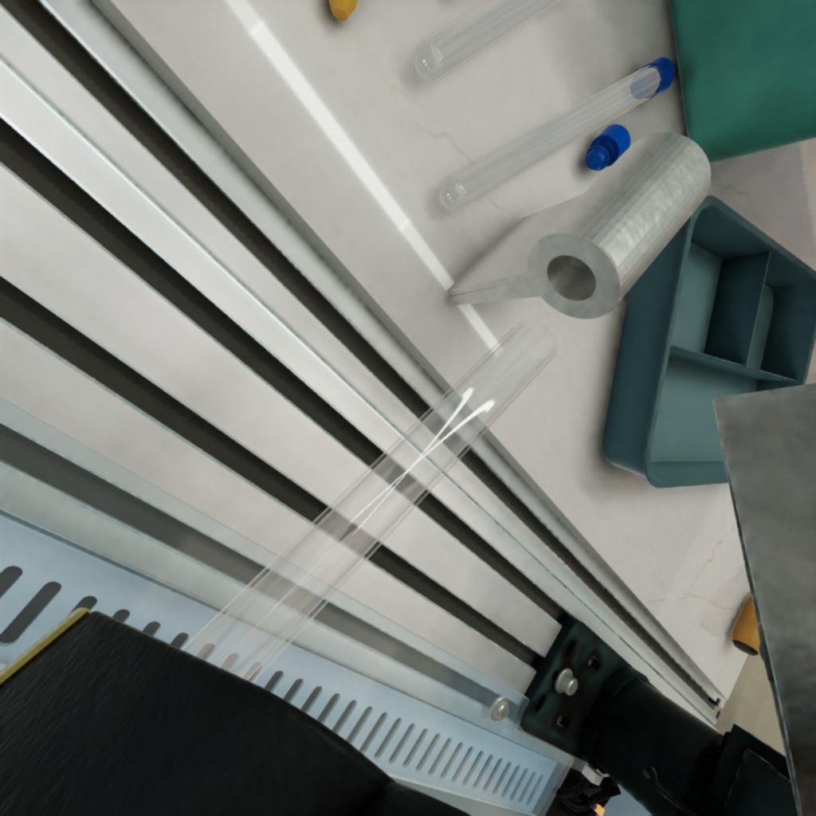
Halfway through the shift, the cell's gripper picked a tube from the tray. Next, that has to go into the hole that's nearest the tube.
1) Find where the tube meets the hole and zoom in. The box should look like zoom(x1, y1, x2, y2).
zoom(410, 200, 710, 500)
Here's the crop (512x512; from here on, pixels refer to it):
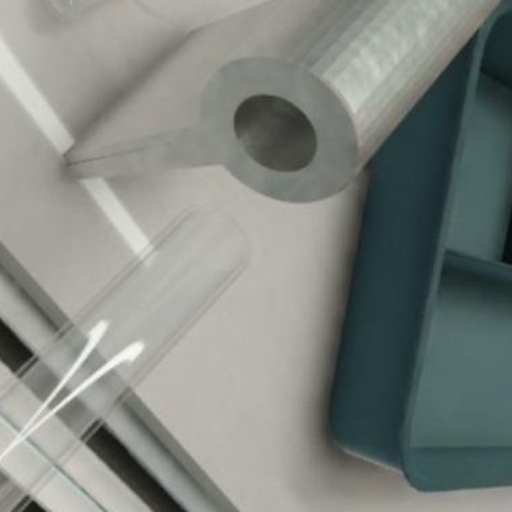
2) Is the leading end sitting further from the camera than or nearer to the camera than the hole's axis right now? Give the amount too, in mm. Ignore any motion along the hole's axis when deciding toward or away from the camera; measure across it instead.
2.1 mm nearer
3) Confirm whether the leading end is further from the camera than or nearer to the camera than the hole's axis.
nearer
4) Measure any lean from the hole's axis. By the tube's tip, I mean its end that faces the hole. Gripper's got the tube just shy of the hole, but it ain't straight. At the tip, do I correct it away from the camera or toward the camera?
Toward
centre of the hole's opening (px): [273, 134]
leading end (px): [213, 240]
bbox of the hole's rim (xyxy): [233, 94, 316, 171]
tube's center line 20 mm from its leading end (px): [140, 315]
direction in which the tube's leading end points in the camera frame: [0.67, -0.62, 0.41]
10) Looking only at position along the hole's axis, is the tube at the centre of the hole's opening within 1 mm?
no
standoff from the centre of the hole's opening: 25.8 mm
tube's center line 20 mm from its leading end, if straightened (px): [138, 324]
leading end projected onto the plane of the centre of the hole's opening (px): [299, 143]
